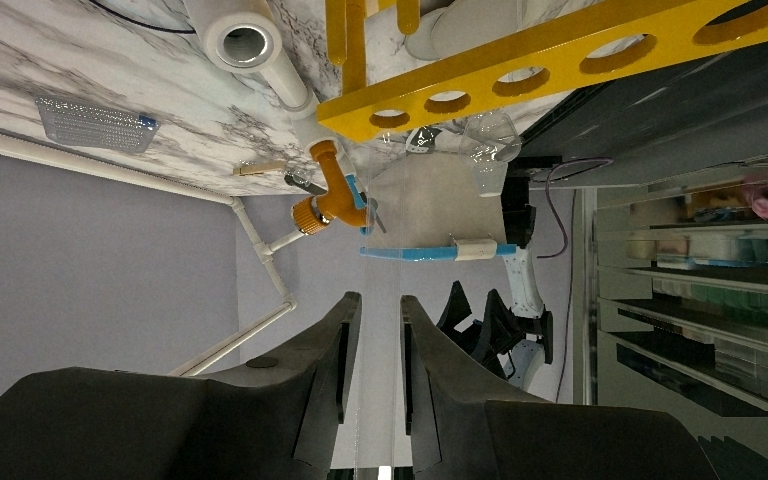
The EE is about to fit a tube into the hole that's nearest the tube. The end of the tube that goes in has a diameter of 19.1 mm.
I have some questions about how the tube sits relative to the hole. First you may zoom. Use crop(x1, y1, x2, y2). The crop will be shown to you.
crop(290, 70, 490, 270)
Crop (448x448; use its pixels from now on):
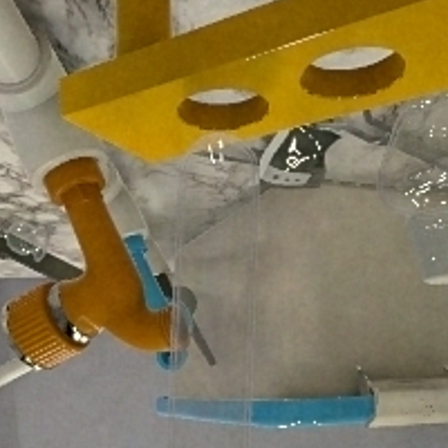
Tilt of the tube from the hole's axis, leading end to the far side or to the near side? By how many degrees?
Far side, 5°
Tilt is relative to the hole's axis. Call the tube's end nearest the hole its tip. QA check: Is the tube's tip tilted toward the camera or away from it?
The tip is tilted 5° away from the camera.
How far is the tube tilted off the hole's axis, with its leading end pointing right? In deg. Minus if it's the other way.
+4
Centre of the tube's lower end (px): (221, 137)
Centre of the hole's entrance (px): (223, 111)
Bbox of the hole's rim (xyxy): [177, 89, 268, 129]
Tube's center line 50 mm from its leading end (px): (212, 340)
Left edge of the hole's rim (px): (177, 113)
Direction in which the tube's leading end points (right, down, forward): [0.04, -1.00, 0.09]
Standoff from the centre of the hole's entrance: 6 mm
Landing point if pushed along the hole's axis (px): (220, 112)
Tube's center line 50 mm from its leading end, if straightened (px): (227, 342)
